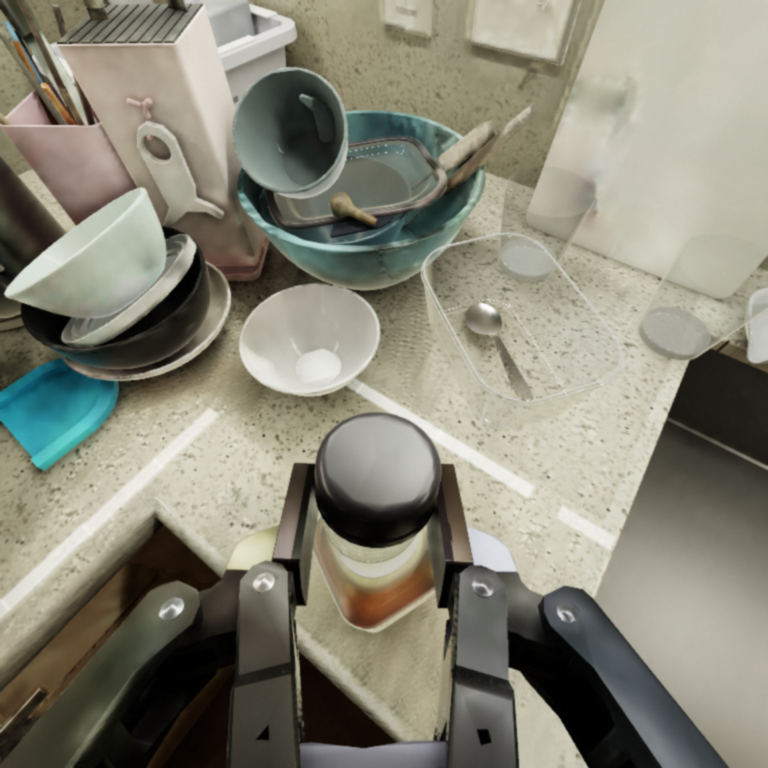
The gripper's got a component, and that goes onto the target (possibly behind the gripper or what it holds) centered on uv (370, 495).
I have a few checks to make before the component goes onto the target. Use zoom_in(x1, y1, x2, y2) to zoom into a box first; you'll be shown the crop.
zoom_in(290, 410, 480, 600)
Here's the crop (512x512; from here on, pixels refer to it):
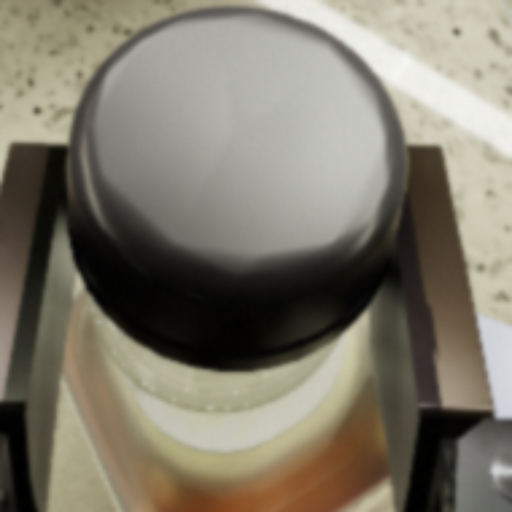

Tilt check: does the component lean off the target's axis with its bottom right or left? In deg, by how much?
left, 7°

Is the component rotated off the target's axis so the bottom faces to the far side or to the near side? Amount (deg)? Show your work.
If it were straight, the component would be seen about 18° from end-on
It's seen about 30° from end-on
Its top leans 30 - 18 = 12° to the far side, so its bottom points to the near side
Answer: near side, 12°
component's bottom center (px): (231, 205)
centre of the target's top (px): (217, 230)
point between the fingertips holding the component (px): (230, 190)
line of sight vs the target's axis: 17°
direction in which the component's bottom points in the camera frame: [-0.06, 0.70, 0.71]
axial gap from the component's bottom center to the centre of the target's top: 10.0 mm
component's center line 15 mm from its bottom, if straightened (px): (226, 161)
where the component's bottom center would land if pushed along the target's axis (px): (234, 230)
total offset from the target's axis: 2.2 mm
